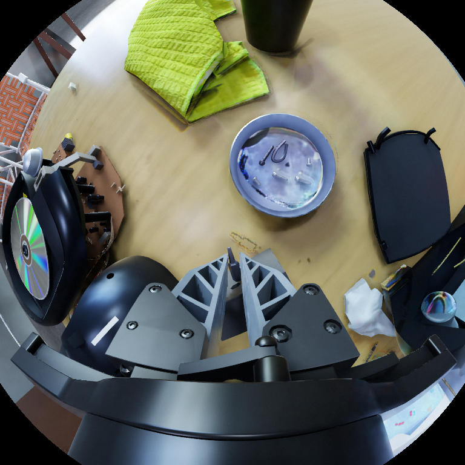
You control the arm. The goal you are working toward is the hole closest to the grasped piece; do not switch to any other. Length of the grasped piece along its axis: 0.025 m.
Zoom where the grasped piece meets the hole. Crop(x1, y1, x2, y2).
crop(180, 200, 280, 300)
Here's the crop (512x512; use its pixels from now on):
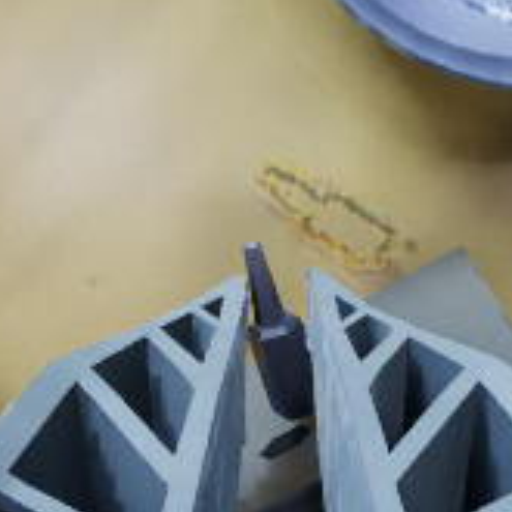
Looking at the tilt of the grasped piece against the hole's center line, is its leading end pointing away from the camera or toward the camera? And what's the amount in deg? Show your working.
If it were straight, the grasped piece would be seen about 73° from end-on
It's seen about 58° from end-on
Its back end leans 73 - 58 = 15° toward the camera, so its leading end points away from the camera
=> 15 degrees away
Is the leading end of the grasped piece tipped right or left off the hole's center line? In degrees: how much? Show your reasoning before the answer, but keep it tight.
Leading end at (300, 408)
20 mm back along its center line: (257, 276)
If it were straight, that would be at (222, 279)
The difference has a component of 30.2 px right
At about 8.0 px/mm, that's 30.2 / 8.0 = 3.8 mm
Its back end leans asin(3.8 / 20) = 11° that way, so its leading end points left
=> 11 degrees left
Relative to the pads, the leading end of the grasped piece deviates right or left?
right
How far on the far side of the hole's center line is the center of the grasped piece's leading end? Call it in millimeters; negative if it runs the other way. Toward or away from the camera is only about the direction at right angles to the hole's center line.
1.4
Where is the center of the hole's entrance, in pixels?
(285, 441)
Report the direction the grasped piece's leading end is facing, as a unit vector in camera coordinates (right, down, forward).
[0.28, 0.91, 0.31]
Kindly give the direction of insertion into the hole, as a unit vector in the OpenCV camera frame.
[0.50, 0.86, 0.07]
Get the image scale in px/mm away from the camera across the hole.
2.4
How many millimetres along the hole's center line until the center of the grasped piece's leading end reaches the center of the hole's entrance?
2.4 mm
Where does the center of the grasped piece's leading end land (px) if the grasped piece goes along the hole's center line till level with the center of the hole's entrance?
(309, 423)
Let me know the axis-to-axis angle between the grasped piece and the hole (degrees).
19
